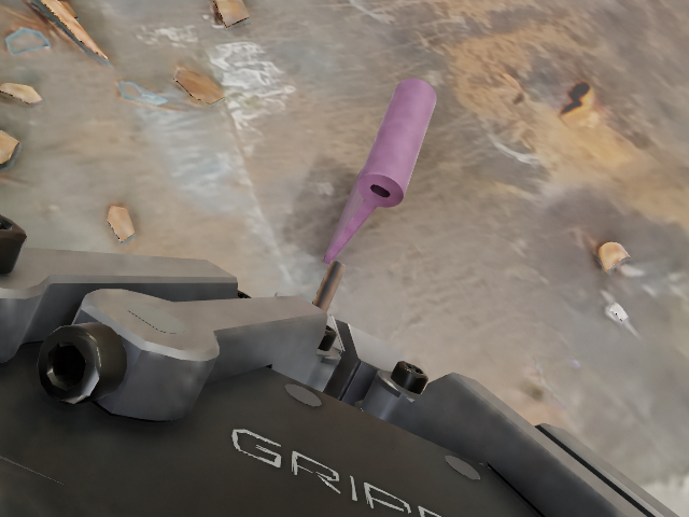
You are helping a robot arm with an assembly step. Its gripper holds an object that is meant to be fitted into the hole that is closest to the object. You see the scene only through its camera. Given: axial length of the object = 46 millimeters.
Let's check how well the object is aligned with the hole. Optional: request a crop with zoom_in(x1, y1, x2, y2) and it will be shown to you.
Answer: zoom_in(250, 130, 480, 360)
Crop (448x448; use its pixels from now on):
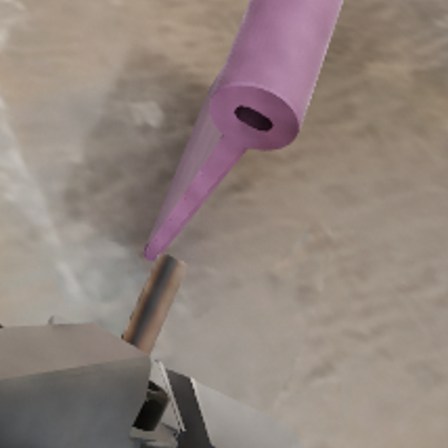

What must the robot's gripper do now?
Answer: Swing the object's rear end 12° toward the camera, pivoting on its leading end. Move the object 3.8 mm right and 1.9 mm away from the camera. Then push it straight in.

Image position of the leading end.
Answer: [173, 259]

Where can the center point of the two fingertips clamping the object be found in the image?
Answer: [126, 362]

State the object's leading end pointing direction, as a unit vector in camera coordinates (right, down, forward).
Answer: [0.36, -0.86, 0.36]

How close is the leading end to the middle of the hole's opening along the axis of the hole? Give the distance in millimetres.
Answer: 30.0 mm

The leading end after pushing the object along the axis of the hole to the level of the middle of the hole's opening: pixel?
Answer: [233, 102]

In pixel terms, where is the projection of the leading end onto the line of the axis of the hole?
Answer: [196, 275]
